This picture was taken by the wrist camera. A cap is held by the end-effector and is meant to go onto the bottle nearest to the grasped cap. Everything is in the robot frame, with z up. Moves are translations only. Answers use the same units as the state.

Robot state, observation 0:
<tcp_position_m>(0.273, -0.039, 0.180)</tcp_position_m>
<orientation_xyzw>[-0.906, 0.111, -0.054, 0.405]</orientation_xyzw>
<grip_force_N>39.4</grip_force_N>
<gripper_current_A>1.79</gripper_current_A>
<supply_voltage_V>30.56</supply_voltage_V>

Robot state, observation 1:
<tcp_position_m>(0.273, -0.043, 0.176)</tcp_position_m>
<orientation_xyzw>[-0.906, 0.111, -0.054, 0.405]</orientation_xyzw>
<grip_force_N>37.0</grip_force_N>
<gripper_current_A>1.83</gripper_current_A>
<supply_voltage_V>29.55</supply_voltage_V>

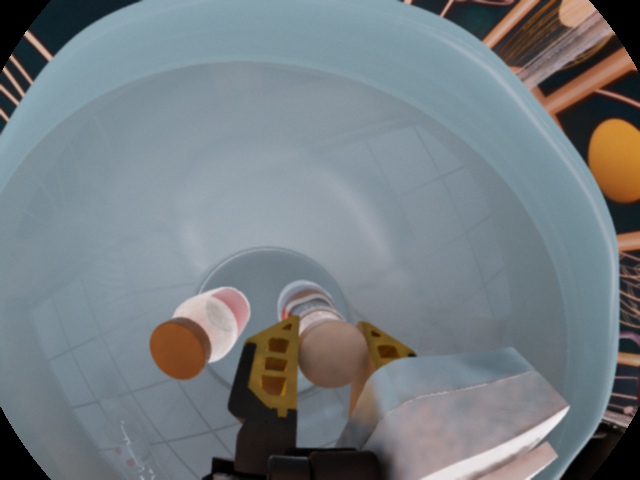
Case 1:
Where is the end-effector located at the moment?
(0.273, -0.043, 0.176)

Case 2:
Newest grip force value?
37.0 N
